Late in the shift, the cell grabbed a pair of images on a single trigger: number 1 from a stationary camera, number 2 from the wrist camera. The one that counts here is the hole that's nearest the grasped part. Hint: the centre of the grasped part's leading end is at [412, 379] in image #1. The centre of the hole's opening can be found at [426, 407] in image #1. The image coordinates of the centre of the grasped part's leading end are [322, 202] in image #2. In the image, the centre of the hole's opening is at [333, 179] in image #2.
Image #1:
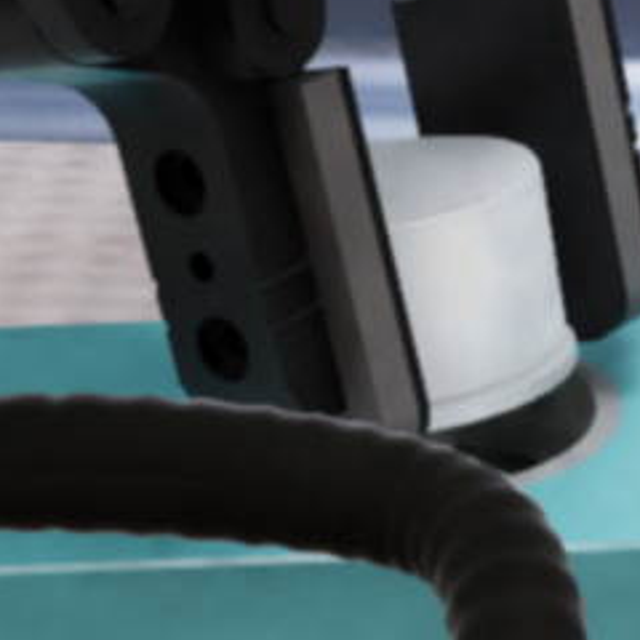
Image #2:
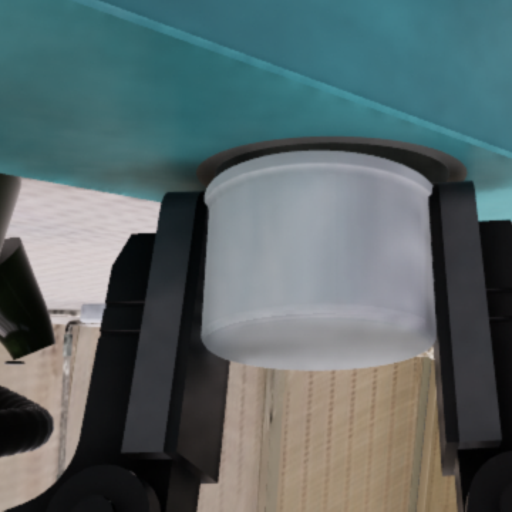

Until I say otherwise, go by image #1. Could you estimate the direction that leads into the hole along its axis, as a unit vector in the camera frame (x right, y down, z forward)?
[0.03, 0.91, 0.41]

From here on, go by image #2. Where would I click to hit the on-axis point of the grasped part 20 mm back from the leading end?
[321, 336]

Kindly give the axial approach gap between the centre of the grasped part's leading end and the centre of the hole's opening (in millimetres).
3.7 mm

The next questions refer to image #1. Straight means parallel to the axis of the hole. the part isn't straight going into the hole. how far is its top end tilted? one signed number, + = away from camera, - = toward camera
+7°

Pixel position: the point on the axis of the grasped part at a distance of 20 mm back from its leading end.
[382, 191]

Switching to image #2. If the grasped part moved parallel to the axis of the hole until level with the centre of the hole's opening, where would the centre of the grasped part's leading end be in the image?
[322, 178]

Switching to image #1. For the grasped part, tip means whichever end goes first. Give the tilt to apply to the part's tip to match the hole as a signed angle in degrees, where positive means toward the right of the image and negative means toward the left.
-7°

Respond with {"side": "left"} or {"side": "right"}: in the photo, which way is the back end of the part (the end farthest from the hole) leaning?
{"side": "left"}

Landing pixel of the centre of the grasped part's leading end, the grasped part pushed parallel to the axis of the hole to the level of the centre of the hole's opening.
[413, 411]

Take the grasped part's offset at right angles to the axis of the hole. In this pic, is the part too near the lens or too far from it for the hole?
Too near

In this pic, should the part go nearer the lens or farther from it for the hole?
Farther

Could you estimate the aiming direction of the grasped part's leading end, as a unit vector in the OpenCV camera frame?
[0.16, 0.94, 0.29]

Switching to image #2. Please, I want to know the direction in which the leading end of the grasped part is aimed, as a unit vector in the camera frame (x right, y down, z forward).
[-0.03, -0.90, 0.44]

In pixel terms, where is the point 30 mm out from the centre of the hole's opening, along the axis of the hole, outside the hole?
[333, 386]
